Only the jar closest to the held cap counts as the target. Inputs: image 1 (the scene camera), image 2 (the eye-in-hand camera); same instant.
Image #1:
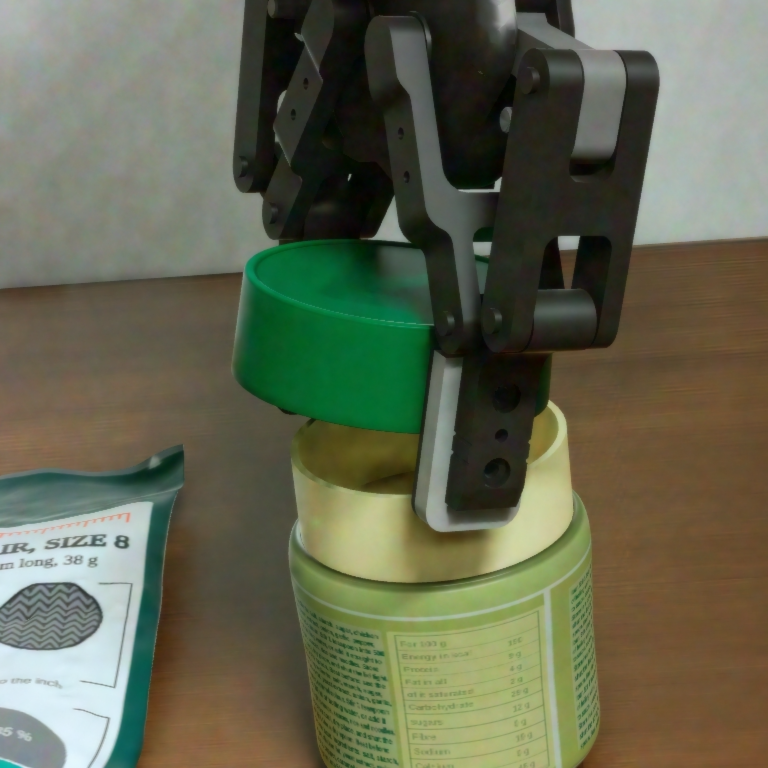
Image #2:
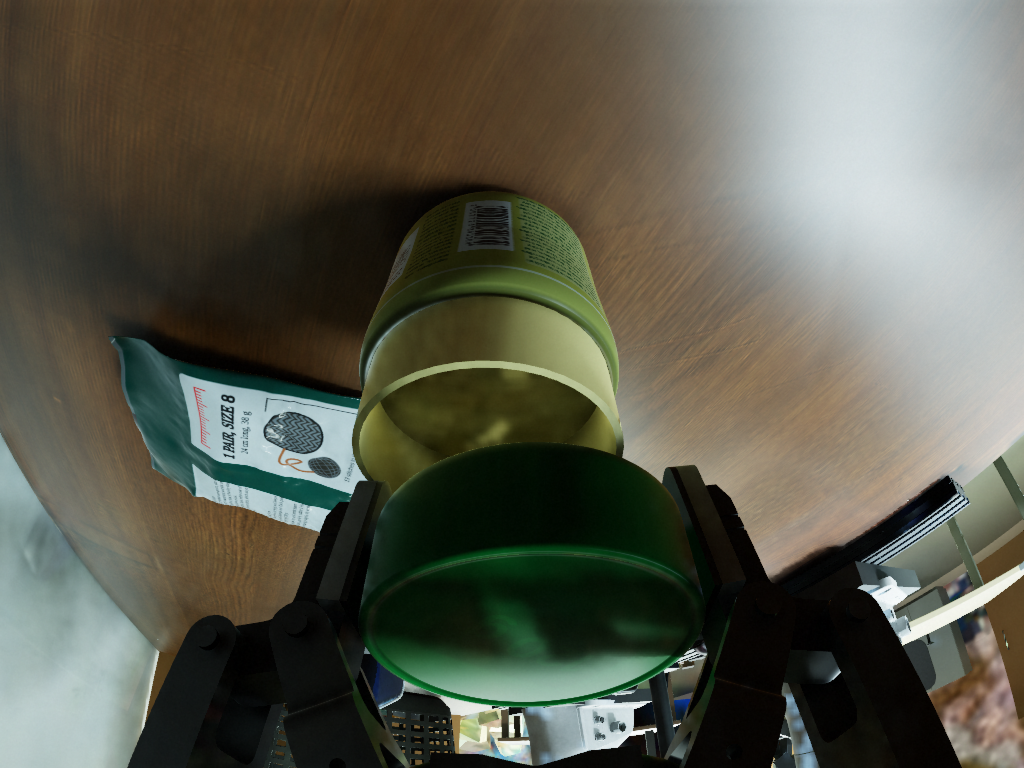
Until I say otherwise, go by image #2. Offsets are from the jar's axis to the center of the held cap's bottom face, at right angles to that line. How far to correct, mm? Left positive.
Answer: 9.0 mm

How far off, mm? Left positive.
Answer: -9.0 mm

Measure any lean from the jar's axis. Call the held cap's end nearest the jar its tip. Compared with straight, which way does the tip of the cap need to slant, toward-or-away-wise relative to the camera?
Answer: Toward the camera

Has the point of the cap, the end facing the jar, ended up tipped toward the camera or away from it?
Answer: Away from it

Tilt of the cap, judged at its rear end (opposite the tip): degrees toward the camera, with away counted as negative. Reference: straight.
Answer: 13.1°

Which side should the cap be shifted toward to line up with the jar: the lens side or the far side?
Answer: the lens side

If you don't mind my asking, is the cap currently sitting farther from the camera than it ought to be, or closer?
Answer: farther
